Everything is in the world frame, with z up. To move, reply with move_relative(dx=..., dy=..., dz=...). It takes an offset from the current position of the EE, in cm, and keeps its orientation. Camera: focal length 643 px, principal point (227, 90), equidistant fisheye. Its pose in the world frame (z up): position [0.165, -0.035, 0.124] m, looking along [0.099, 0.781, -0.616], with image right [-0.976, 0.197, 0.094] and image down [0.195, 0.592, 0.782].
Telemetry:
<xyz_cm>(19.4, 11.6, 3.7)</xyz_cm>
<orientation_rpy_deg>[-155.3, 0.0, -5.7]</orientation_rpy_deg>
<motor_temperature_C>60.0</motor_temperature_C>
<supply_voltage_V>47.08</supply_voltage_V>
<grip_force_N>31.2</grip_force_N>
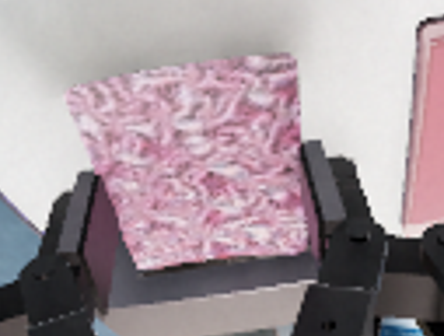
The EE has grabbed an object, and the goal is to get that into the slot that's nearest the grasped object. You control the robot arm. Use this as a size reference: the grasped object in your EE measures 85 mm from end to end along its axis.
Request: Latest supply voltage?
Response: 47.08 V
